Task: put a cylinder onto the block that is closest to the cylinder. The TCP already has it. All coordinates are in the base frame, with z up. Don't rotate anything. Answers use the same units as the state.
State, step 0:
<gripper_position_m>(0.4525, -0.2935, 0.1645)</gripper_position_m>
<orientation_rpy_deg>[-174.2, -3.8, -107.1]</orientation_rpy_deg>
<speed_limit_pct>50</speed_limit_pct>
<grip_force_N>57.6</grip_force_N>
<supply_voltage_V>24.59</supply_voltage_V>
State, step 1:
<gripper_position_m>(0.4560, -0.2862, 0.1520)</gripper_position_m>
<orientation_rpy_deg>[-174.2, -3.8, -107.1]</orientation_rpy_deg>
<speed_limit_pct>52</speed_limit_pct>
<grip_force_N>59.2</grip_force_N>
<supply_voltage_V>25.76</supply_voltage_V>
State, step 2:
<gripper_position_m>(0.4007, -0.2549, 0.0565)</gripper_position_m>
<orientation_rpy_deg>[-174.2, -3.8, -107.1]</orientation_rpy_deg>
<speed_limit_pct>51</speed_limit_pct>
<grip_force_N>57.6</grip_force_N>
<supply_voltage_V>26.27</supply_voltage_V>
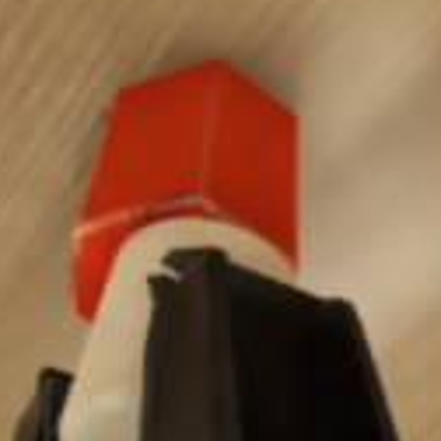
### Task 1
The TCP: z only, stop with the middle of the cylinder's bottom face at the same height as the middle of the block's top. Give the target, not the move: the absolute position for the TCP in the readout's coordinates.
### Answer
(0.4007, -0.2549, 0.0507)

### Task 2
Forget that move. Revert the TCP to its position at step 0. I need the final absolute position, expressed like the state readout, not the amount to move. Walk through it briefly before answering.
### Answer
Now at (0.4007, -0.2549, 0.0565)
Move by (0.0518, -0.0386, 0.1080)
x: 0.4007 + 0.0518 = 0.4525
y: -0.2549 - 0.0386 = -0.2935
z: 0.0565 + 0.1080 = 0.1645
=> (0.4525, -0.2935, 0.1645)
